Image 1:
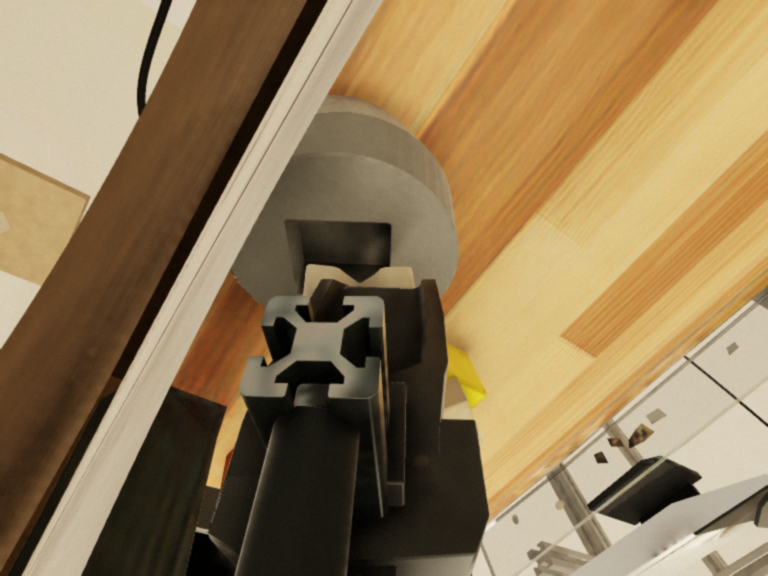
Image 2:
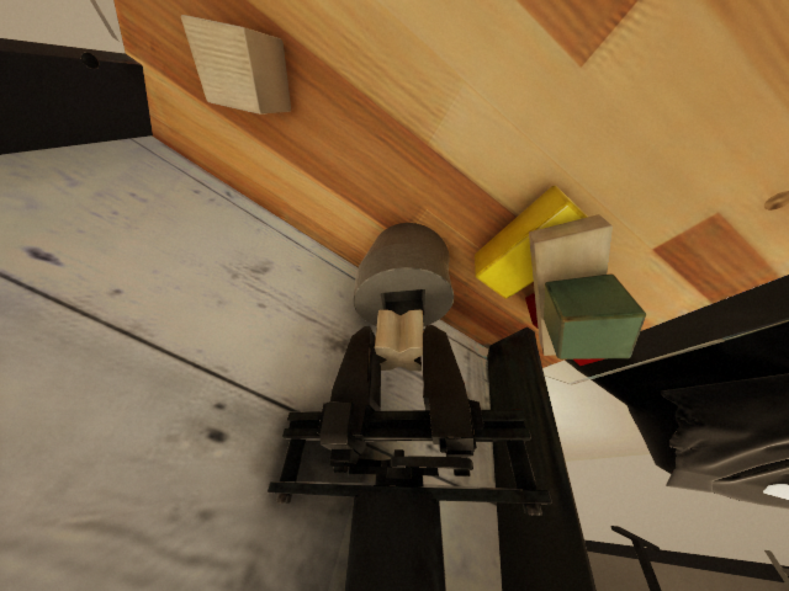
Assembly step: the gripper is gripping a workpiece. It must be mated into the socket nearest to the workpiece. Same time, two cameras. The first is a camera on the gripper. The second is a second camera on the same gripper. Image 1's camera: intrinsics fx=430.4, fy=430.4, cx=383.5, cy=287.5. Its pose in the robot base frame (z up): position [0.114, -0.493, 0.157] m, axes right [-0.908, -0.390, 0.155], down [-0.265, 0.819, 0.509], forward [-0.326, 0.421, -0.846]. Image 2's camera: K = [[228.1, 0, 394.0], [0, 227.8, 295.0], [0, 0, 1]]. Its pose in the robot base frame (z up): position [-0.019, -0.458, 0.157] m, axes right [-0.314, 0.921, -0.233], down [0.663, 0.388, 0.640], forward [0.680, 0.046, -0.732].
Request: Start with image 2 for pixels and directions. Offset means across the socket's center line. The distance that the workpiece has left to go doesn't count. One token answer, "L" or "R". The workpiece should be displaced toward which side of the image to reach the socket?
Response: R
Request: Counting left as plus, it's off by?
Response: 2.8 mm
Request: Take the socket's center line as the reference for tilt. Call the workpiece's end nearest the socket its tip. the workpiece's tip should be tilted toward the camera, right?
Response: yes
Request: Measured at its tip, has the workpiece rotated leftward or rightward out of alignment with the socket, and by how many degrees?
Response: Rightward, 4°
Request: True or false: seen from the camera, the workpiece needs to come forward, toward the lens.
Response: False
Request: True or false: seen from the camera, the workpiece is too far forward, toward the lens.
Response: True
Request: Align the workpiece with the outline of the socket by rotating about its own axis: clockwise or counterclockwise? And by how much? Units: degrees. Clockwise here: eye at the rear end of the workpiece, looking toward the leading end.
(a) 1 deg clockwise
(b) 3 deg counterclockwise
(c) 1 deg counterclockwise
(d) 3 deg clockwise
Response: b
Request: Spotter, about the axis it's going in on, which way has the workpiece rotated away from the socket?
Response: Clockwise
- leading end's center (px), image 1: [358, 302]
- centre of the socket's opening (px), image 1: [340, 261]
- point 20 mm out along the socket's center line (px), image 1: [333, 314]
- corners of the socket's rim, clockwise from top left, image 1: [283, 219], [392, 223], [389, 297], [296, 294]
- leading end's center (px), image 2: [400, 322]
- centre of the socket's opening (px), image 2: [403, 304]
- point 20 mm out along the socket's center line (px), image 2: [405, 330]
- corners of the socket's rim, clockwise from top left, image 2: [379, 292], [425, 289], [424, 315], [385, 318]
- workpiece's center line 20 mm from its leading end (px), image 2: [399, 352]
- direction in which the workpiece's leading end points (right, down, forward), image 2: [0.04, -0.71, 0.70]
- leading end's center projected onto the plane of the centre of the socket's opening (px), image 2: [399, 299]
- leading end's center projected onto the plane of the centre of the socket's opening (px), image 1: [362, 255]
